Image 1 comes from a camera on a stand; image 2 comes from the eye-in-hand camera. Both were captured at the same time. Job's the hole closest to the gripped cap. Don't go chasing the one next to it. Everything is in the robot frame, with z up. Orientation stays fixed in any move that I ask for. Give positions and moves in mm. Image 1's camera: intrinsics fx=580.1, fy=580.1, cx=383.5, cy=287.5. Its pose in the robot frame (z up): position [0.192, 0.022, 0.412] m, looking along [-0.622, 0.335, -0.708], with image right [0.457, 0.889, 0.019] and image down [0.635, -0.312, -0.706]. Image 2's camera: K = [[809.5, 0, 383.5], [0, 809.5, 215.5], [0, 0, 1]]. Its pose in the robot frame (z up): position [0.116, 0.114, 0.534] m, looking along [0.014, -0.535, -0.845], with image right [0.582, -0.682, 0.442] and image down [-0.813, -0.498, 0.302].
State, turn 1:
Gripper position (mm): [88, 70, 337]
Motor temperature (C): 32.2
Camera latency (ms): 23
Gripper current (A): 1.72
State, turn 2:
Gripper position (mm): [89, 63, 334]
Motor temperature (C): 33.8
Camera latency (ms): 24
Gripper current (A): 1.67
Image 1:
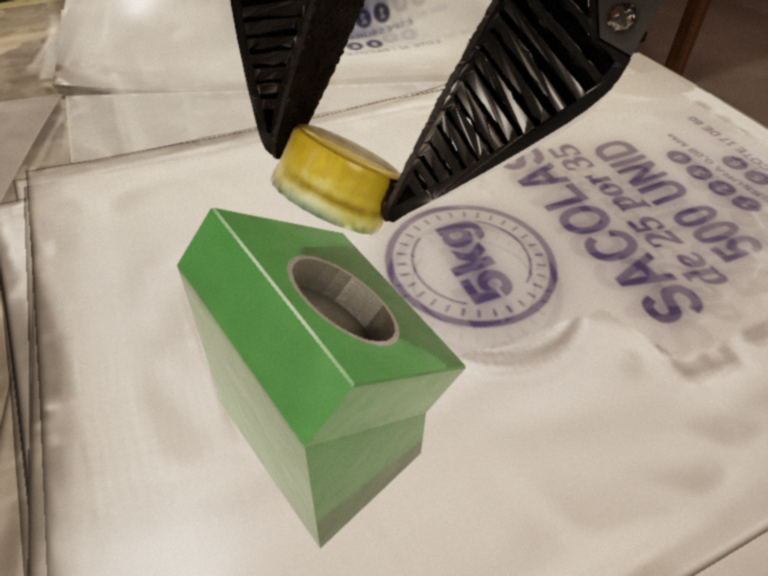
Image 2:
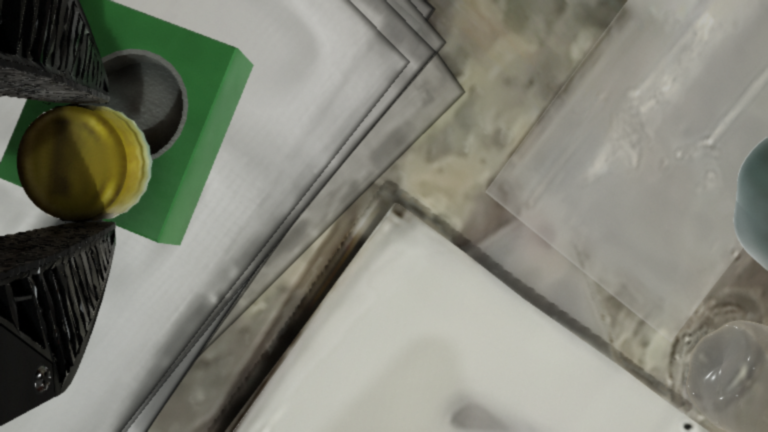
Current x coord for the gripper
89
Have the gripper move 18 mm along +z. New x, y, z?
[89, 63, 352]
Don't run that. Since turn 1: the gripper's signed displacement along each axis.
[1, -7, -3]
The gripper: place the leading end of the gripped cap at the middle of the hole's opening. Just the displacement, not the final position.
[15, -3, -17]
